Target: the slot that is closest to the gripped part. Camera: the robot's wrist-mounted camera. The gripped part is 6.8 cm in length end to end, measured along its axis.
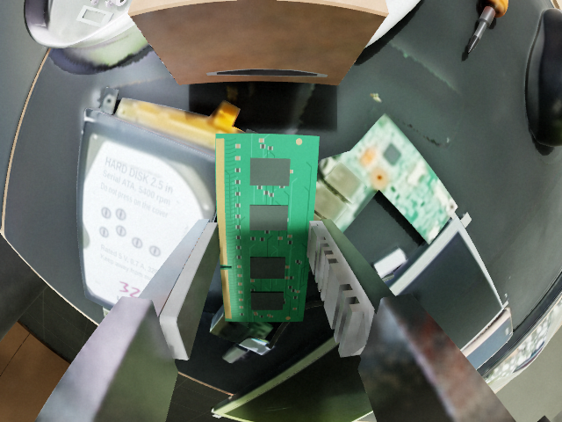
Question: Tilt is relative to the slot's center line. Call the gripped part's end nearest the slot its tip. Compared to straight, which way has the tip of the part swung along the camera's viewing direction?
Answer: Toward the camera

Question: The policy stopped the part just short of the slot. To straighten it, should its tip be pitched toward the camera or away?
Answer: Its tip should be pitched away from the camera.
